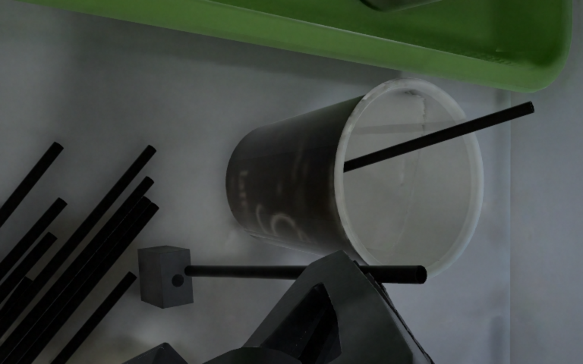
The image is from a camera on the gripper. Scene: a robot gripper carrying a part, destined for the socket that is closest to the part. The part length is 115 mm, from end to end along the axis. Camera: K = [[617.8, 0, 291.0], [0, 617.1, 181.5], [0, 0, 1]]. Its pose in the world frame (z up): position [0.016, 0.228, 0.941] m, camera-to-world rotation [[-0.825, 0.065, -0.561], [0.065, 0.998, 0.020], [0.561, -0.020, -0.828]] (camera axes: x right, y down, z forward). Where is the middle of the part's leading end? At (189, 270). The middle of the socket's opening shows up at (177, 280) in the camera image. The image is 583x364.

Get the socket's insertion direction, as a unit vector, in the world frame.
[0.00, 0.00, -1.00]
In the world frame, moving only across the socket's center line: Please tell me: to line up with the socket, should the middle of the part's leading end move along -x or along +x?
+x
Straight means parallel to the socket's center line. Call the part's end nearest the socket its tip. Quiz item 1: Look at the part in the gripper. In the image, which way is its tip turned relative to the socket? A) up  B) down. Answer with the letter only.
B
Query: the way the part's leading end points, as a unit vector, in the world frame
[0.05, 0.08, -1.00]
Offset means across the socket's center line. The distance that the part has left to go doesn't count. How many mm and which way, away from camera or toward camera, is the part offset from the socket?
3 mm away from the camera.
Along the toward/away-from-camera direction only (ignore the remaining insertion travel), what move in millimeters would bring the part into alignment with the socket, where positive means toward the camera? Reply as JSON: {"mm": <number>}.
{"mm": 3}
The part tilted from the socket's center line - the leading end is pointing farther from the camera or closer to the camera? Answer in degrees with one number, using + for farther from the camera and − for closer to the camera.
-1
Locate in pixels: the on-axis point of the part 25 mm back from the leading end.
(222, 271)
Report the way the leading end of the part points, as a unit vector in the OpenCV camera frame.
[-0.59, 0.11, 0.80]
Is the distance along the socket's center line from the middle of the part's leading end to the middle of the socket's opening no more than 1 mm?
Yes
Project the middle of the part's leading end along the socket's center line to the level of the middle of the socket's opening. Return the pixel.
(189, 270)
